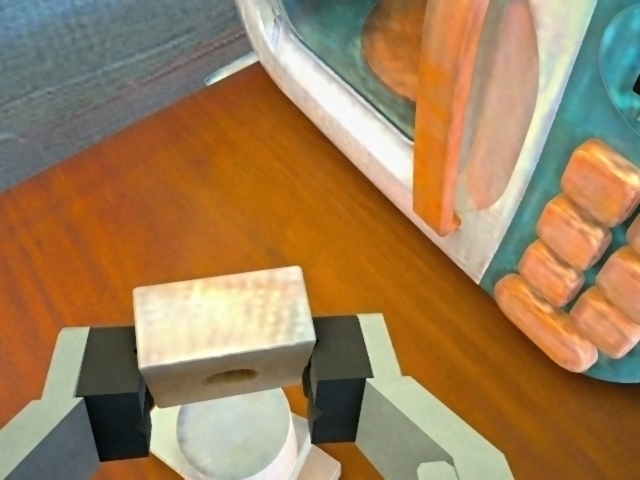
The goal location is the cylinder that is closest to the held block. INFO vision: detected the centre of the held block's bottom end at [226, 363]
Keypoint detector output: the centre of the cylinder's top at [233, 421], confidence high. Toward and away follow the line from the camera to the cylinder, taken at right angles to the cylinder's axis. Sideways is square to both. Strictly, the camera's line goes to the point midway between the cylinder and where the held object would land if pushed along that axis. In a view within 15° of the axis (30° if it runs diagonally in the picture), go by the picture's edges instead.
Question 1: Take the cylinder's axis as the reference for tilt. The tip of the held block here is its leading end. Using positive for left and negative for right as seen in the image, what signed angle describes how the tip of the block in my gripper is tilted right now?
5°
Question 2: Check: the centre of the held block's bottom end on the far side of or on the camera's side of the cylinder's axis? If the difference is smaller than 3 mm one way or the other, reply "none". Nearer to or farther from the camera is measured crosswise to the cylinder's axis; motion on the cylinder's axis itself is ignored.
none
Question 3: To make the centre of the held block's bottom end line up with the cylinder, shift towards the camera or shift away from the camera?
towards
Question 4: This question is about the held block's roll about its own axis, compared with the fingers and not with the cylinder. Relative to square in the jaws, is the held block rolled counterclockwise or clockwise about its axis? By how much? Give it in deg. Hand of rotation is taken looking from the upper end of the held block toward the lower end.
6° counterclockwise
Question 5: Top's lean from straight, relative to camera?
7° toward the camera.
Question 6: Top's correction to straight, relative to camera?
7° away from the camera.
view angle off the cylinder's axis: 18°
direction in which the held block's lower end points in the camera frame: [-0.12, 0.46, 0.88]
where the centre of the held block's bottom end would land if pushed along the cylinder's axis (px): [245, 407]
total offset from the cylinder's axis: 4 mm
